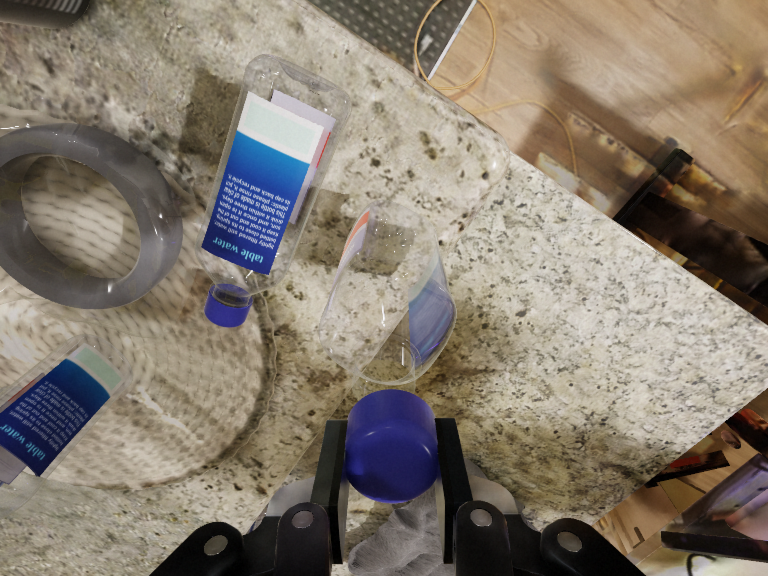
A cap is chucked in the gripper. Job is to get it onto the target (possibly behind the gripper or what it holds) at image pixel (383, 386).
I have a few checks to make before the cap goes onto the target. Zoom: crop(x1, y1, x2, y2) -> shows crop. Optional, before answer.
crop(280, 270, 510, 500)
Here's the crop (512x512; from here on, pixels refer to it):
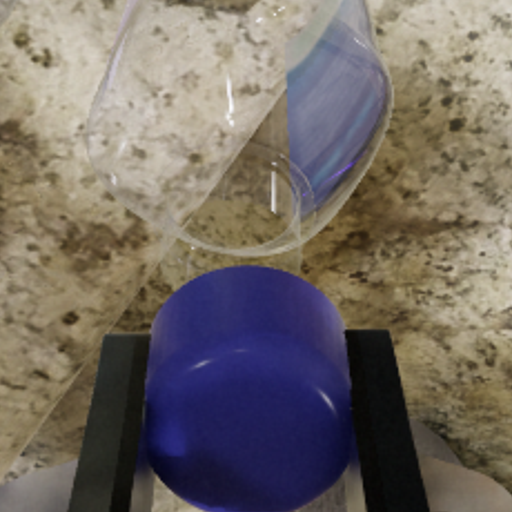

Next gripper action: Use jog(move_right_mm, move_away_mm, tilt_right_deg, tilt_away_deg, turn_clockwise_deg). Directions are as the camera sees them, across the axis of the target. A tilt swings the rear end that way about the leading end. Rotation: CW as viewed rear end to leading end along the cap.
jog(-3.6, 2.0, -1, 8, 0)
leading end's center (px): (248, 352)
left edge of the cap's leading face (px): (147, 349)
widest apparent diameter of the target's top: 143 px
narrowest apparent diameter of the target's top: 114 px
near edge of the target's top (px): (231, 199)
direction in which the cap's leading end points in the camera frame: [0.02, -0.31, 0.95]
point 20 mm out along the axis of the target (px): (226, 338)
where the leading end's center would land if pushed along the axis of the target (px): (250, 251)
